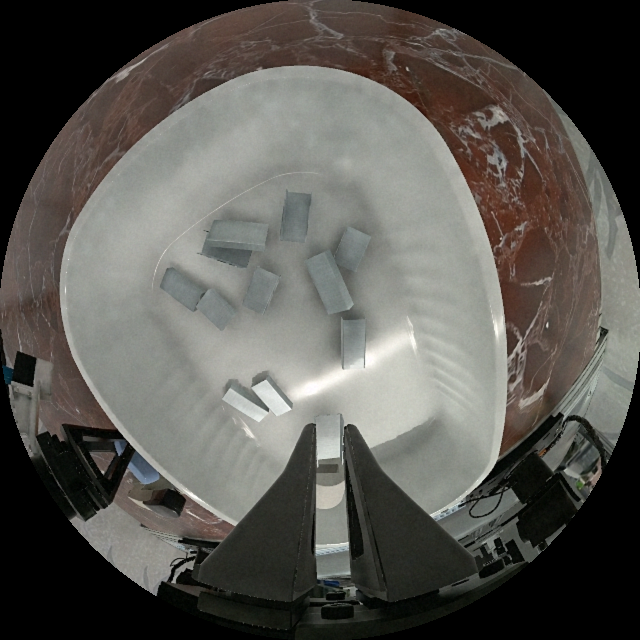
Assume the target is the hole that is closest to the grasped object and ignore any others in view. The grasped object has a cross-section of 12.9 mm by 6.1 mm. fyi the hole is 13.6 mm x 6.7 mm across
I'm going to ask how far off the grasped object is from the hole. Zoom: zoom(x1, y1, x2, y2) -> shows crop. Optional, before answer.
zoom(290, 410, 410, 530)
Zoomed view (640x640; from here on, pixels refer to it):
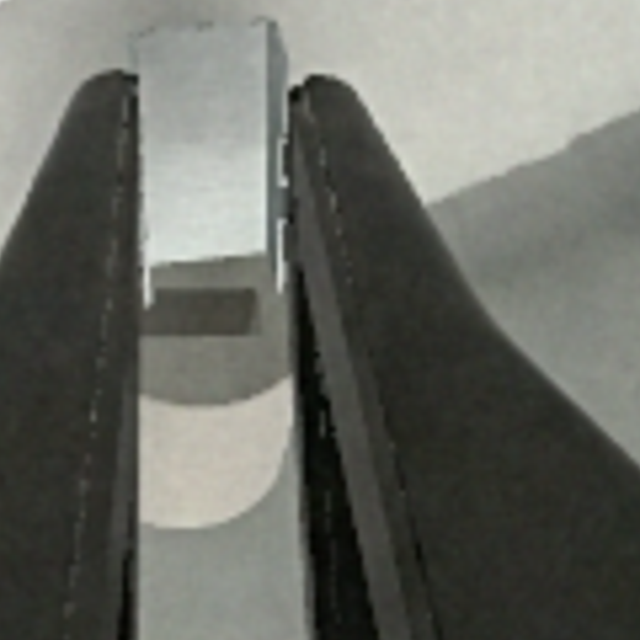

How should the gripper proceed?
Swing the grasped object's back end 5.6° right and 4.5° towards the camera, pivoting on its leading end. Roll it 4.1° clockwise, as seen from its back end. Move the grasped object 0.8 mm left and 6.5 mm away from the camera. Then slide it straight in.

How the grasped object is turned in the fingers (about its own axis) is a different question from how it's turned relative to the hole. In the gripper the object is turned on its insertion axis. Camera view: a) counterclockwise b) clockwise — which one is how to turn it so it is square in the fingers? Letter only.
b

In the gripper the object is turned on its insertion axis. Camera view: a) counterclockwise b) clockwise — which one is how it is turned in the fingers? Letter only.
a
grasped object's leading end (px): [210, 276]
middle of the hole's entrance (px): [198, 312]
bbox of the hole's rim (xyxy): [134, 288, 263, 336]
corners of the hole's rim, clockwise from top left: [134, 289], [257, 288], [263, 335], [135, 336]
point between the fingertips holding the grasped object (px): [207, 127]
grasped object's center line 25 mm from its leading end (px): [206, 86]
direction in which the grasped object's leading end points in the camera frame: [0.04, 0.98, 0.20]
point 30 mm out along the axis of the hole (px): [220, 134]
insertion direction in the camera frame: [-0.05, 0.96, 0.28]
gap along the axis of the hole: 15.8 mm
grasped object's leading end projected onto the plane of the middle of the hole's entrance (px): [199, 360]
